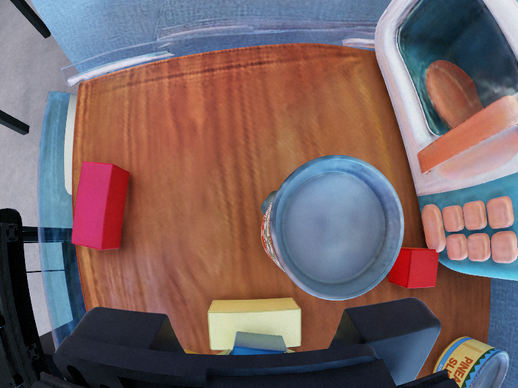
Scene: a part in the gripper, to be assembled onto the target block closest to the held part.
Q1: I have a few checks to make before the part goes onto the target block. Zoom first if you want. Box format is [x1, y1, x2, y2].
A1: [140, 188, 340, 388]
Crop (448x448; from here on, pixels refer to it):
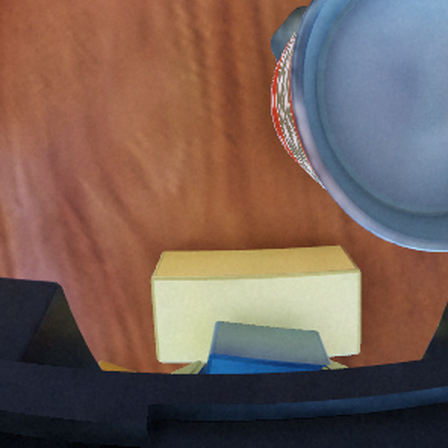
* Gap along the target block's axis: 9 mm
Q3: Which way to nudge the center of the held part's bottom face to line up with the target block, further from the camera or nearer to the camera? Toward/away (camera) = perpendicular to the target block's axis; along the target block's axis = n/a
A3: Nearer
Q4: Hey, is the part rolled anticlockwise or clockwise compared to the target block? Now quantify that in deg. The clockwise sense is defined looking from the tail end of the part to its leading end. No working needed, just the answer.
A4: Clockwise, 9 degrees
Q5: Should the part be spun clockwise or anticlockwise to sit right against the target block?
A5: anticlockwise
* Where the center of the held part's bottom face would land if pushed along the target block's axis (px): (259, 359)
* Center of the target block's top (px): (257, 320)
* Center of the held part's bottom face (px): (261, 372)
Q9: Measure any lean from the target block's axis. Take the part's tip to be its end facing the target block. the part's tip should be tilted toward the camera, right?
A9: yes
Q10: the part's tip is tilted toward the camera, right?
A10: no
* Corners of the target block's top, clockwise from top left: (149, 276), (361, 268), (361, 355), (156, 363)
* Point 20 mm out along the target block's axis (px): (260, 348)
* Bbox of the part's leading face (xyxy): [203, 318, 320, 420]
